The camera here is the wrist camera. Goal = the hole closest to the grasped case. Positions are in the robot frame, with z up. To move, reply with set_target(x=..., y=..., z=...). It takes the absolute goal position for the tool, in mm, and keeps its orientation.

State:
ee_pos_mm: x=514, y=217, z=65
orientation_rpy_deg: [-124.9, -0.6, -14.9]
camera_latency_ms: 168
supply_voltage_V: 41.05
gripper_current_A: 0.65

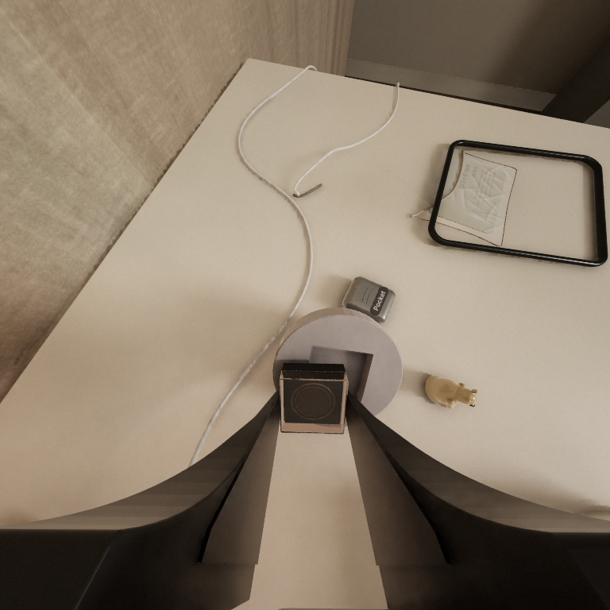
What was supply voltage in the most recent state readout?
41.05 V

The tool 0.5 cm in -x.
set_target(x=509, y=217, z=65)
